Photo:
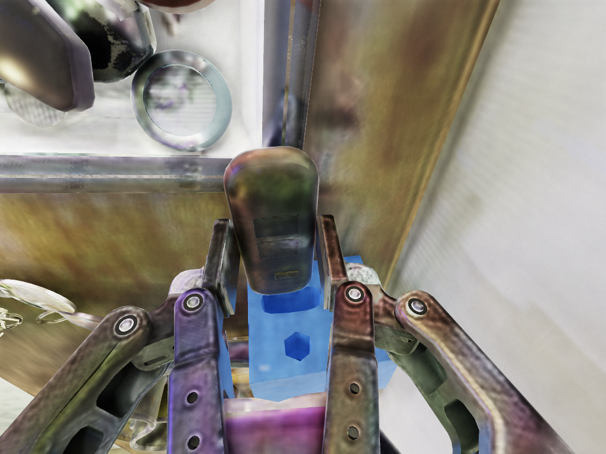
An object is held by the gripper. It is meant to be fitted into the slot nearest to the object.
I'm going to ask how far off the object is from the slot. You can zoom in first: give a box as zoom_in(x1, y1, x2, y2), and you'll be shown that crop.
zoom_in(140, 100, 460, 420)
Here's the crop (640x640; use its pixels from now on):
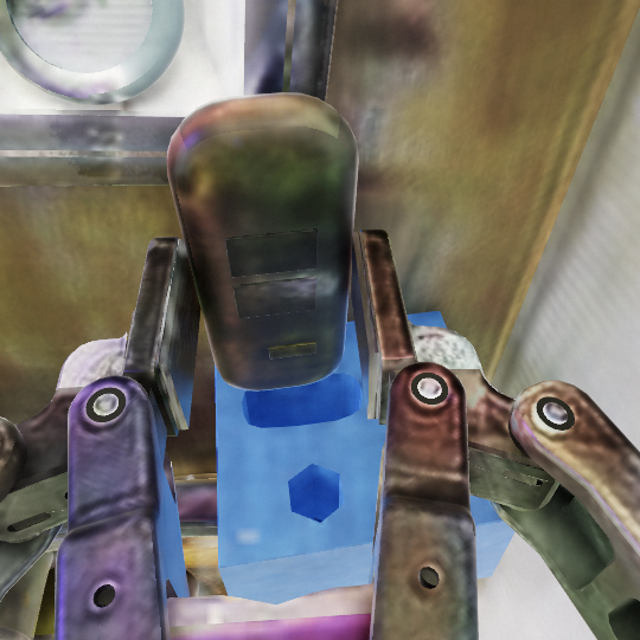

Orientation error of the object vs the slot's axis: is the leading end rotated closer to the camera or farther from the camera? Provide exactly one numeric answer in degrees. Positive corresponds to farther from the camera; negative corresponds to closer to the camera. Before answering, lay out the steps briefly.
Leading end at (282, 375)
50 mm back along its center line: (272, 266)
If it were straight, that would be at (270, 249)
The difference has a component of 15.7 px closer to the camera
At about 2.95 px/mm, that's 15.7 / 2.95 = 5.3 mm
Its rear end leans asin(5.3 / 50) = 6° that way, so its leading end points farther from the camera
Answer: +6

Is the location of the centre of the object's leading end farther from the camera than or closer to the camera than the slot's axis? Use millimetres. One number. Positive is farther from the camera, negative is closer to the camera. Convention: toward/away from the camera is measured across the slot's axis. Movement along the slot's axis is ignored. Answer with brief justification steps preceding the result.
Leading end at (282, 375), slot at (302, 400)
Gap along the axis ≈ 25.4 mm
Pushed straight in, it lands at (286, 422)
Its miss has a component of 19.6 px closer to the camera
Scale that way ≈ 2.67 px/mm
Offset = 19.6 / 2.67 = 7.3 mm
Answer: -7.3
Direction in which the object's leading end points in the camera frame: [-0.01, 0.66, 0.75]
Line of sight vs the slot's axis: 33°
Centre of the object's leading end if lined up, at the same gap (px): (300, 353)
